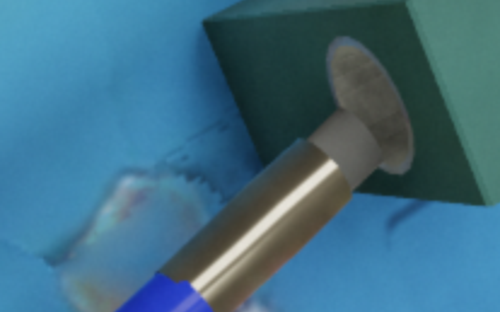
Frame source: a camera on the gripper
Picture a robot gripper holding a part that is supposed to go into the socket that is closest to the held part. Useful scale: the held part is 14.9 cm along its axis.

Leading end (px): [360, 135]
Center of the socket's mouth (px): [369, 106]
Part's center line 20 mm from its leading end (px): [235, 253]
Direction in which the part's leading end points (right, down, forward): [0.69, -0.64, 0.33]
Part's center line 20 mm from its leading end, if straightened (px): [212, 215]
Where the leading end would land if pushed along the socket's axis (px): [381, 124]

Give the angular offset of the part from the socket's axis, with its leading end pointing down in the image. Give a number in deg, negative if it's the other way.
-14

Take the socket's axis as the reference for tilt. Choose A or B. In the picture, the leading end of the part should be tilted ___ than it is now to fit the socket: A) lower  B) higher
A

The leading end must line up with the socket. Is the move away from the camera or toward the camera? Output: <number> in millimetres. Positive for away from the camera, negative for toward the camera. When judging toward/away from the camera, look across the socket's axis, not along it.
0.5
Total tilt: 14°
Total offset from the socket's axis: 2.5 mm
